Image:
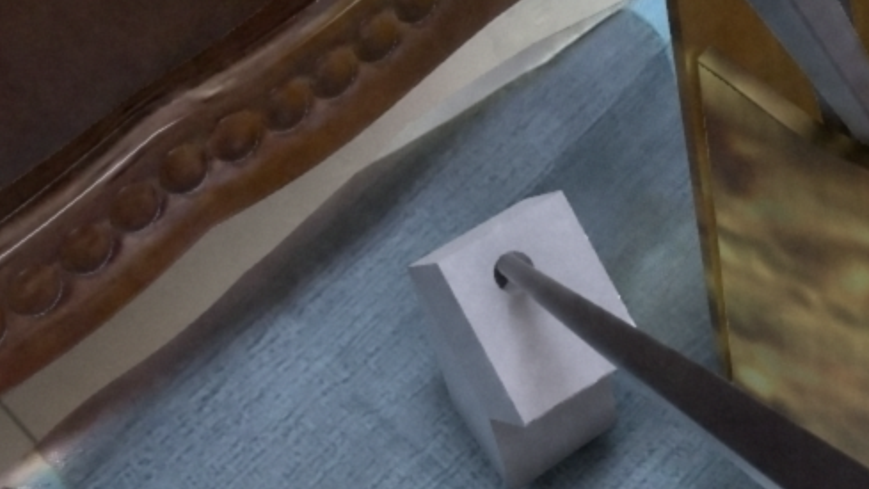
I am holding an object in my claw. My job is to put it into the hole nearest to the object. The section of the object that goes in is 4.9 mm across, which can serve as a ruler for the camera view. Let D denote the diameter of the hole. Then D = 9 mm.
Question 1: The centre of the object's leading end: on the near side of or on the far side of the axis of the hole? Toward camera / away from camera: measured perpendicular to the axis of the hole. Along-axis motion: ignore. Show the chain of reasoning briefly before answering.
Leading end at [506, 263], hole at [514, 272]
Gap along the axis ≈ 0.9 mm
Pushed straight in, it lands at [505, 263]
Its miss has a component of 8.2 px to the near side
Scale that way ≈ 4.53 px/mm
Offset = 8.2 / 4.53 = 1.8 mm
So: Near side
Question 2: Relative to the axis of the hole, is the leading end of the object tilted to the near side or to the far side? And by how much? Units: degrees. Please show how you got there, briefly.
Leading end at [506, 263]
50 mm back along its center line: [555, 297]
If it were straight, that would be at [578, 255]
The difference has a component of 26.5 px to the near side
At about 5.26 px/mm, that's 26.5 / 5.26 = 5.0 mm
Its tail end leans asin(5.0 / 50) = 6° that way, so its leading end points to the far side
So: 6° to the far side
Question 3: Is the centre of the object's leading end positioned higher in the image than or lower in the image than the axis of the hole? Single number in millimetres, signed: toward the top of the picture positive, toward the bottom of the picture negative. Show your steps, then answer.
Leading end at [506, 263], hole at [514, 272]
Gap along the axis ≈ 0.9 mm
Pushed straight in, it lands at [505, 263]
Its miss has a component of 9.4 px toward the top of the picture
Scale that way ≈ 4.75 px/mm
Offset = 9.4 / 4.75 = 2.0 mm
So: 2.0
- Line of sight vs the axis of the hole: 16°
